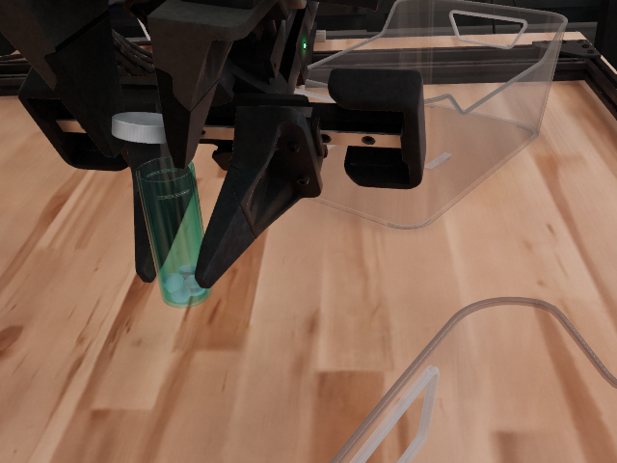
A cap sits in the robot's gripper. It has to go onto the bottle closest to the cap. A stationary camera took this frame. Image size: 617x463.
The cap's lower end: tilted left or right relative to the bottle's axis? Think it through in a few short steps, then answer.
Lower end at [147, 135]
10 mm back along its center line: [148, 109]
If it were straight, that would be at [142, 111]
The difference has a component of 5.5 px right
At about 2.72 px/mm, that's 5.5 / 2.72 = 2.0 mm
Its tail end leans asin(2.0 / 10) = 12° that way, so its lower end points left
Answer: Left

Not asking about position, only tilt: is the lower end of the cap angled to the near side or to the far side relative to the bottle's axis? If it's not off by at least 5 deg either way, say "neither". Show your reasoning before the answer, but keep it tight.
If it were straight, the cap would be seen about 68° from end-on
It's seen about 78° from end-on
Its tail end leans 78 - 68 = 10° to the far side, so its lower end points to the near side
Answer: Near side

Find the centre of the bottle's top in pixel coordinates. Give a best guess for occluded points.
[164, 168]

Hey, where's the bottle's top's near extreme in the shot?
[167, 181]

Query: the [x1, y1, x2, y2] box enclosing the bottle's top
[135, 155, 194, 181]

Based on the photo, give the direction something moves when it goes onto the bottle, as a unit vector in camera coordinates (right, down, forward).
[0.05, 0.86, 0.52]

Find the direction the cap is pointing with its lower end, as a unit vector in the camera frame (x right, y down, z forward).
[-0.11, 0.94, 0.32]

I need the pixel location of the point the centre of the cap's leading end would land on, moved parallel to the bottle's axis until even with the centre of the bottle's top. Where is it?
[153, 169]
